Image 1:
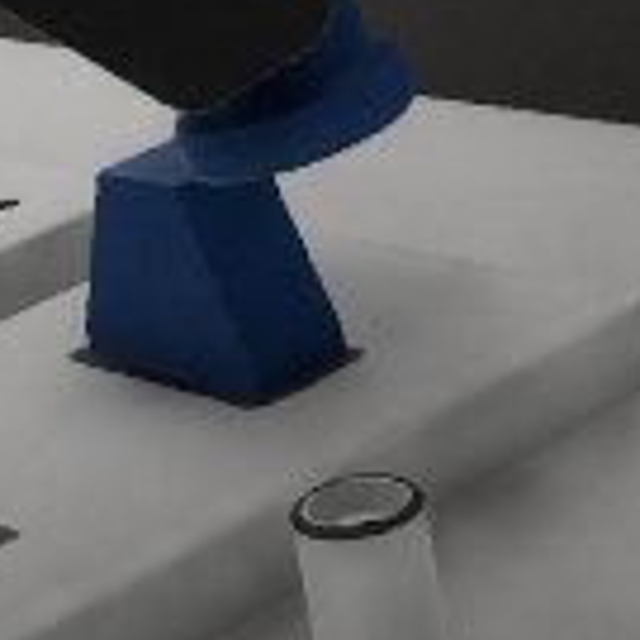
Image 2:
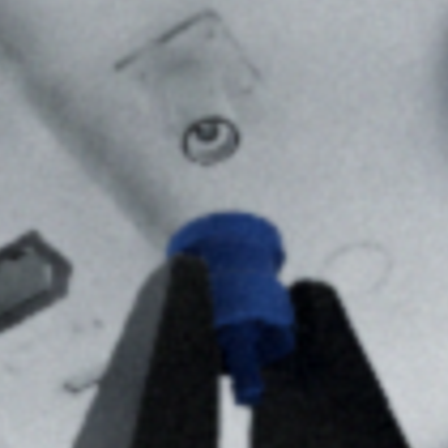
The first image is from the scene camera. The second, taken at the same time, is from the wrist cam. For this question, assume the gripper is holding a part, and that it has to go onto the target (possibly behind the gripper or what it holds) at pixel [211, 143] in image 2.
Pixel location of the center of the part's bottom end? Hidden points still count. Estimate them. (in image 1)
(303, 135)

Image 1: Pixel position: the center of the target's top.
(356, 501)

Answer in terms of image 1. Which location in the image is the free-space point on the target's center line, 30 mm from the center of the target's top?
(274, 37)

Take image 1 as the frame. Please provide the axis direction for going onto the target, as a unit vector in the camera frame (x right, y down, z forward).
[0.19, 0.93, 0.32]

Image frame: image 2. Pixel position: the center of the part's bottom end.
(223, 246)

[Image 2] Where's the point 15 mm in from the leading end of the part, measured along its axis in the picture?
(240, 346)

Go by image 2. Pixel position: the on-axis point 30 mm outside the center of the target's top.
(260, 289)

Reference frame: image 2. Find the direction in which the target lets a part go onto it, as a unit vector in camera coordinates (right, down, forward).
[-0.25, -0.50, 0.83]

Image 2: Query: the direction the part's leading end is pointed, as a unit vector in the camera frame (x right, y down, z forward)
[-0.17, -0.64, 0.75]

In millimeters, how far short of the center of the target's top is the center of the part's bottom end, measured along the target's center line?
22.8 mm

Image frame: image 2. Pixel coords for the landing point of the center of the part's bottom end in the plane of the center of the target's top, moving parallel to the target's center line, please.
(189, 138)

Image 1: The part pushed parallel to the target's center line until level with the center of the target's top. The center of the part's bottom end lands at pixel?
(363, 477)

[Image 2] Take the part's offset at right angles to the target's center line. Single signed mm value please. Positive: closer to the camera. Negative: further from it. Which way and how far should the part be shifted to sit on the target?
-2.0

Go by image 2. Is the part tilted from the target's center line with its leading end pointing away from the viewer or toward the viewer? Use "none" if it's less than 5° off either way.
toward

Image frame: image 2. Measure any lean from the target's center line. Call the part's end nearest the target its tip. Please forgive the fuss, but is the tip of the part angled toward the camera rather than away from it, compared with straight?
Yes

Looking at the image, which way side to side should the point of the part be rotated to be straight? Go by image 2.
Left

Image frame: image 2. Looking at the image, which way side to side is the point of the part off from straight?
Right

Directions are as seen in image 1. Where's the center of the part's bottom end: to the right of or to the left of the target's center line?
right

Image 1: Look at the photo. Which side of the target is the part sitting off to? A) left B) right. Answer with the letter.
B

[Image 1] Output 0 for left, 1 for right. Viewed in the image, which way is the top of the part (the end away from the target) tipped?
0

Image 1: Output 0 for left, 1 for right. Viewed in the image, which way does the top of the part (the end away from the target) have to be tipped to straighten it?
1
